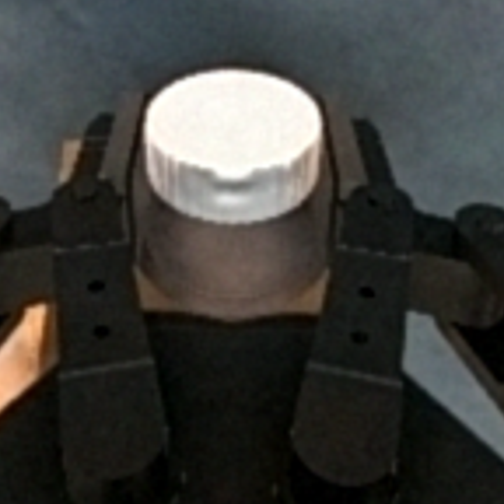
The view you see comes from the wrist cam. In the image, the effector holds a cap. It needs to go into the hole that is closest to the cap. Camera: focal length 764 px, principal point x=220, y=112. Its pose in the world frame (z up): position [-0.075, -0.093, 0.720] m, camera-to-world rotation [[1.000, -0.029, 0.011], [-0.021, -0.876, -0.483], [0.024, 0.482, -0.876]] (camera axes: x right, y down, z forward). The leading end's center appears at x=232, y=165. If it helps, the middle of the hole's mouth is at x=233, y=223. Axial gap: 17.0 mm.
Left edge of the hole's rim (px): x=145, y=223
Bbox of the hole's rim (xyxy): [145, 159, 321, 298]
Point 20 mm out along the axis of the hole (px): x=232, y=166
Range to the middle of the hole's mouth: 18.7 cm
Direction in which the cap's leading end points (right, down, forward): [0.00, 0.82, 0.57]
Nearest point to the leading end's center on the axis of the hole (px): x=232, y=175
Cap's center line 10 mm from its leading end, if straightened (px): x=232, y=134
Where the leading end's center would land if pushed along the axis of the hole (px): x=233, y=213
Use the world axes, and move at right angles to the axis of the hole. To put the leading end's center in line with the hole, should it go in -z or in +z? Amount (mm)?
3.1 mm +z
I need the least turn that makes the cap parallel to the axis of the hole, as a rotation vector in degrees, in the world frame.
[8, 0, 1]
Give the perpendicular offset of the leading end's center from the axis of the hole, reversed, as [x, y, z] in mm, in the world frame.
[-0.1, -0.8, 3.1]
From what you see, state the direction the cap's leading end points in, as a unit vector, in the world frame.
[-0.02, -0.99, -0.10]
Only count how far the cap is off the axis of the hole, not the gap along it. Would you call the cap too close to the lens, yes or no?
No
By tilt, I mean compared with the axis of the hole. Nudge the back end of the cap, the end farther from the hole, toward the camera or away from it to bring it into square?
Toward the camera
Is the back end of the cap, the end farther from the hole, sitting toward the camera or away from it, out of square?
Away from it
